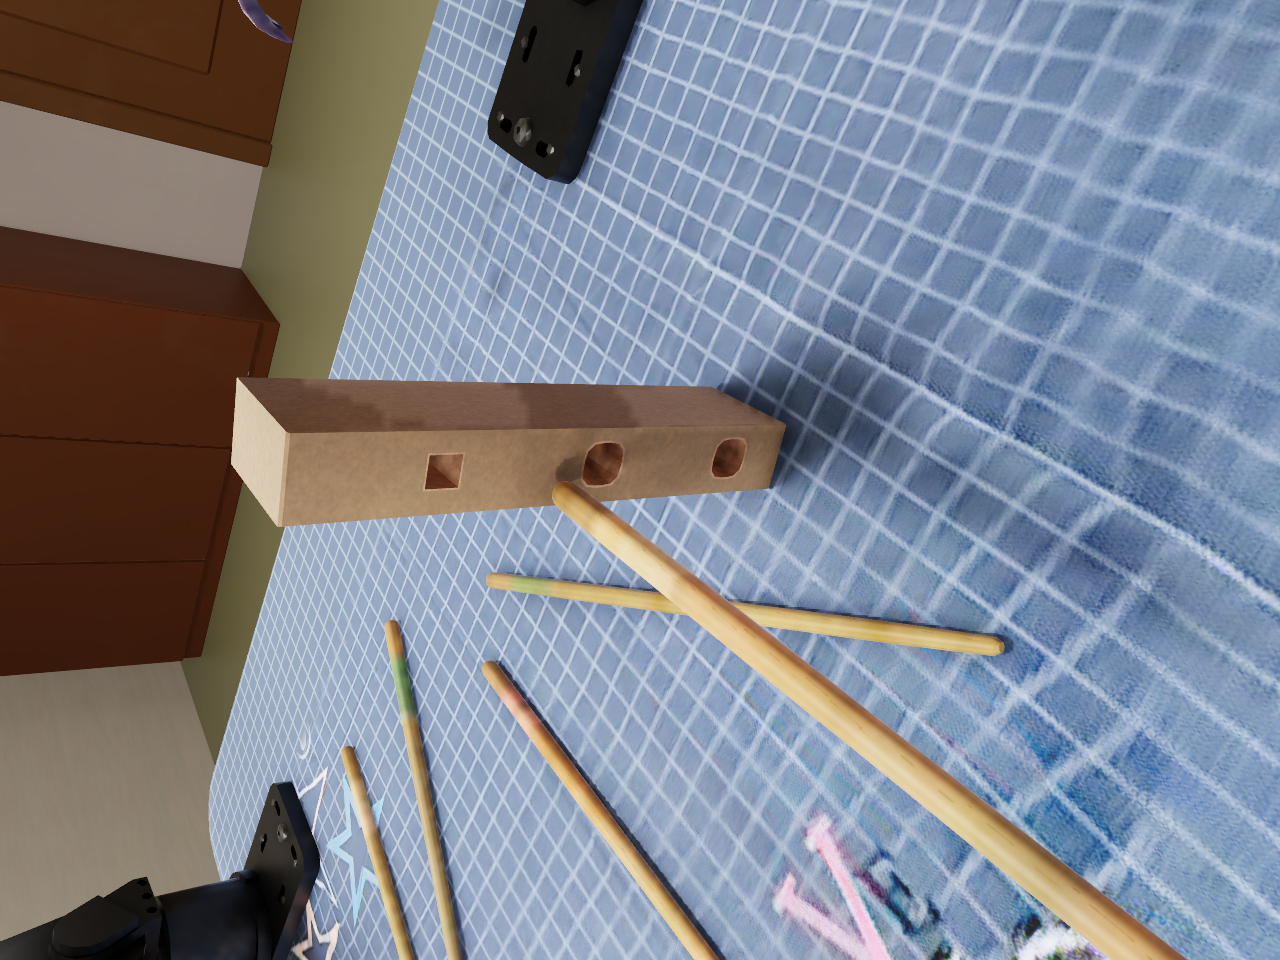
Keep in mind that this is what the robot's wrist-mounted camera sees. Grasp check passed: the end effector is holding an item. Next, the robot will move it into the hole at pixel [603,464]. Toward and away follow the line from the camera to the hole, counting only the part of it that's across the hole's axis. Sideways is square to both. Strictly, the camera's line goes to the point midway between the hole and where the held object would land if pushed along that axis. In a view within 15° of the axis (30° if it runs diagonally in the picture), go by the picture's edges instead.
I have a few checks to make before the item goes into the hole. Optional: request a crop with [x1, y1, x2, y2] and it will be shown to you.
[390, 320, 690, 620]
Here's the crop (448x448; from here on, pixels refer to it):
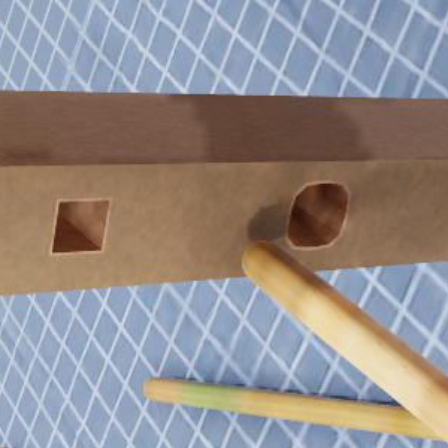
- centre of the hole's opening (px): (318, 215)
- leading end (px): (254, 254)
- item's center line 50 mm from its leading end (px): (426, 391)
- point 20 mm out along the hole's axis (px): (382, 258)
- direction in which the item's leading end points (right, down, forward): [-0.57, -0.40, 0.72]
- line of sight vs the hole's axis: 43°

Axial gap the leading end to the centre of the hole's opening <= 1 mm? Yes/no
no
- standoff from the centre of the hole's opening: 8 mm
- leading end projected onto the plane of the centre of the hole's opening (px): (229, 235)
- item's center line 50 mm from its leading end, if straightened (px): (432, 388)

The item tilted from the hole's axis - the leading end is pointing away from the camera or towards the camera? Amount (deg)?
away, 1°

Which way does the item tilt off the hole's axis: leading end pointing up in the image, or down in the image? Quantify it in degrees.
up, 1°

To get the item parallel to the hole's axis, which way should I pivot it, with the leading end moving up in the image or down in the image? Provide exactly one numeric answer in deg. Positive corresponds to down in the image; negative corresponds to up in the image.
+1

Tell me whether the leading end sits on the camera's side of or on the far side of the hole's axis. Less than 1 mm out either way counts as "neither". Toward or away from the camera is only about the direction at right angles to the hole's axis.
camera's side

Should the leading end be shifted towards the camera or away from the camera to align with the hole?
away

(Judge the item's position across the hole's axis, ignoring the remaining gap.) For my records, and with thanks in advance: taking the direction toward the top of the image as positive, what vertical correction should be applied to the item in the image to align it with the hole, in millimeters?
+12 mm

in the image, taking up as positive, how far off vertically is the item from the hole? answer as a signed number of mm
-12 mm
